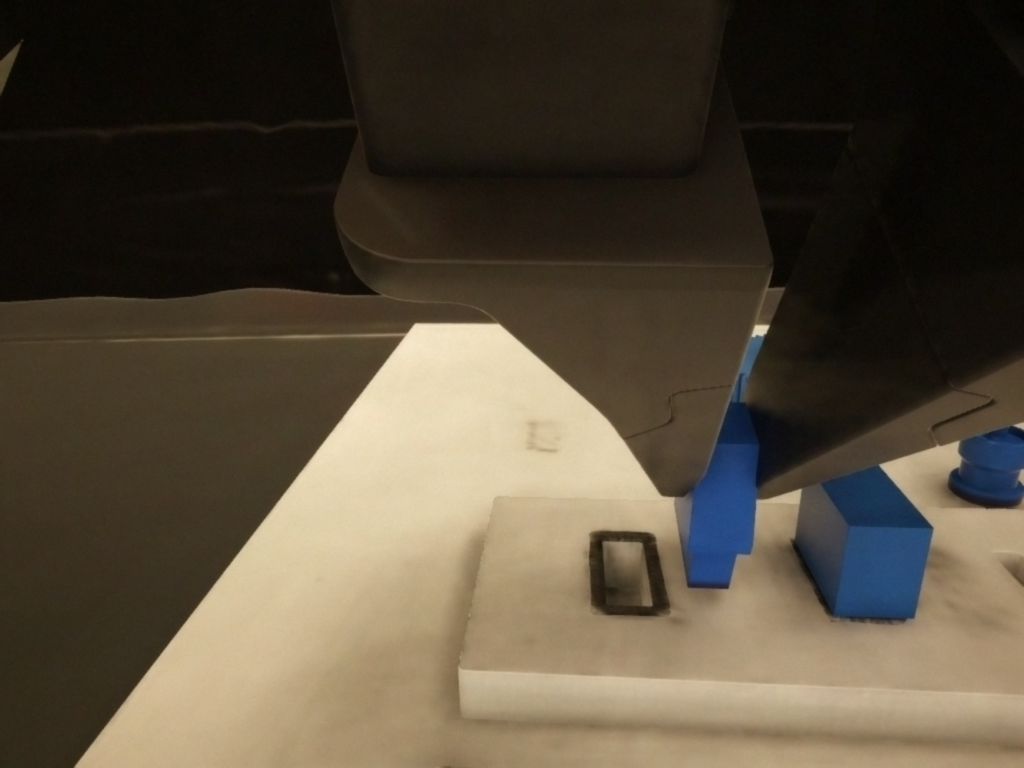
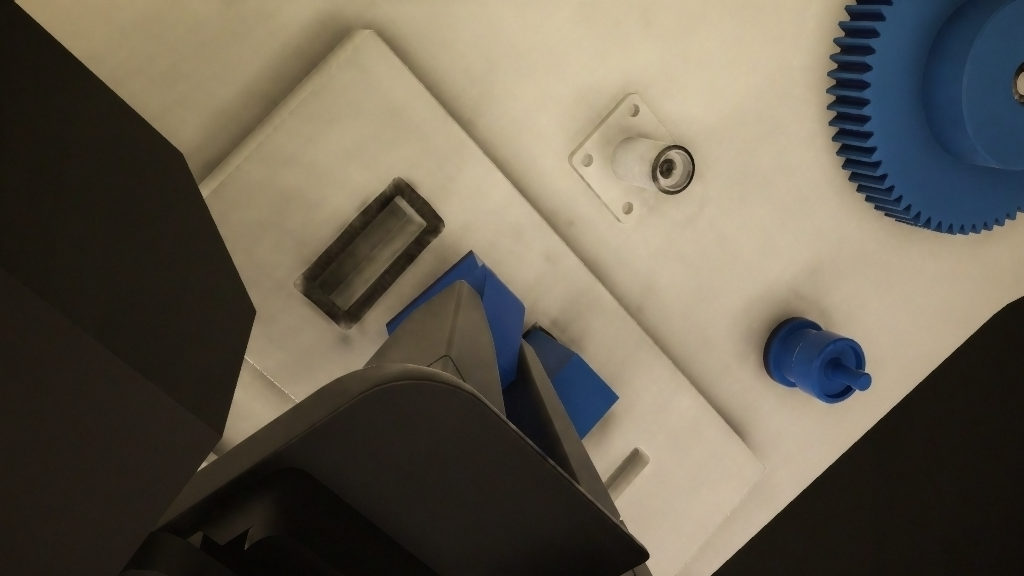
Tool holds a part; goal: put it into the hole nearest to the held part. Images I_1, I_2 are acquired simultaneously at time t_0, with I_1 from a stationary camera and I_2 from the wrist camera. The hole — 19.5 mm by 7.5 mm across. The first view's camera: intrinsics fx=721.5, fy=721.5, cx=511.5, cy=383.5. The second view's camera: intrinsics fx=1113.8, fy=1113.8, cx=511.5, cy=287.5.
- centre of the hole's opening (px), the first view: (625, 569)

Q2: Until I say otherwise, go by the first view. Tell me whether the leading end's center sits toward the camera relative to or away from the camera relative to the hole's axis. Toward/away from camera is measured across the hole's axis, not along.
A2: away
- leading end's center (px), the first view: (699, 543)
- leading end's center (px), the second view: (441, 299)
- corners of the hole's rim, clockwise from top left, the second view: (398, 193), (429, 225), (346, 313), (313, 282)

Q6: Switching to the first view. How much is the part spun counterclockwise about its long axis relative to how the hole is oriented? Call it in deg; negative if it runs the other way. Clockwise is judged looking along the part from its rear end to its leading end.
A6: 1

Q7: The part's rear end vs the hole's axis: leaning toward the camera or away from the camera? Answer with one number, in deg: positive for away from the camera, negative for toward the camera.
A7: -16

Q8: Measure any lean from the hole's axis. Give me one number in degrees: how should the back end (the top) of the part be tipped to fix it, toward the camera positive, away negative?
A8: -16°
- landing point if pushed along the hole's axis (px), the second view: (432, 293)
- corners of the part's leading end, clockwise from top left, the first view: (673, 503), (710, 504), (728, 589), (687, 587)
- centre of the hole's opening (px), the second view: (372, 253)

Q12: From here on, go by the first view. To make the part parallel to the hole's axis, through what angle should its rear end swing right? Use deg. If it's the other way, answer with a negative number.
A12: -3

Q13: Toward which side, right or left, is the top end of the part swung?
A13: right
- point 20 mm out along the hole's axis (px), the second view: (413, 281)
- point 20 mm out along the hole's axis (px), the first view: (630, 463)
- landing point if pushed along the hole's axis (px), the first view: (697, 564)
